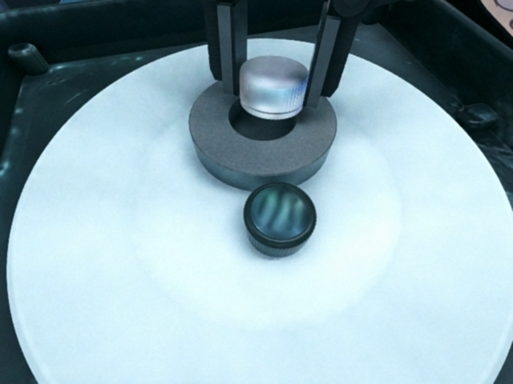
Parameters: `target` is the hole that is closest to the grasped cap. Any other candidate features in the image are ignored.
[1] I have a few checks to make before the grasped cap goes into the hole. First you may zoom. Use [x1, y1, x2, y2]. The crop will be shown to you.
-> [180, 0, 340, 160]
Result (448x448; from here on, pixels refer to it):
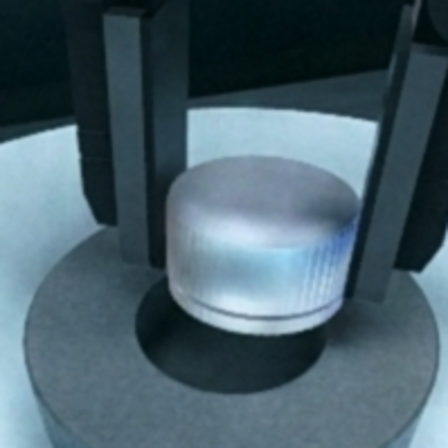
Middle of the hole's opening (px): [232, 321]
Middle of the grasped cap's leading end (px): [256, 286]
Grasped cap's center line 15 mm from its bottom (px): [264, 204]
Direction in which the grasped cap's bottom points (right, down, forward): [-0.05, 0.65, 0.76]
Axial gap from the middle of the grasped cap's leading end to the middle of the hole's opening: 3.0 mm
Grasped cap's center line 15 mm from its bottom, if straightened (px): [262, 212]
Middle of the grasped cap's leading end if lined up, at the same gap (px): [232, 308]
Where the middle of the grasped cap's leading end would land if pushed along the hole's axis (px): [255, 299]

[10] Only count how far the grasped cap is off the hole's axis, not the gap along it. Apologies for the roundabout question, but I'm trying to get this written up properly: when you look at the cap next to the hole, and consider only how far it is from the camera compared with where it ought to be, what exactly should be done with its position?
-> Move it closer to the camera

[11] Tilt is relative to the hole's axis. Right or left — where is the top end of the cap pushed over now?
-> It is pushed over to the right.

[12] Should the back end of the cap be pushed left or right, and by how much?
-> Left, 2°

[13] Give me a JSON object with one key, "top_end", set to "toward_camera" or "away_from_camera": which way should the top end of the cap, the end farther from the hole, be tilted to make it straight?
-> {"top_end": "toward_camera"}

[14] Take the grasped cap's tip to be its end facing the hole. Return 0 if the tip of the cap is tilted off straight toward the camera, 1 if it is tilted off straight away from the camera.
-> 0
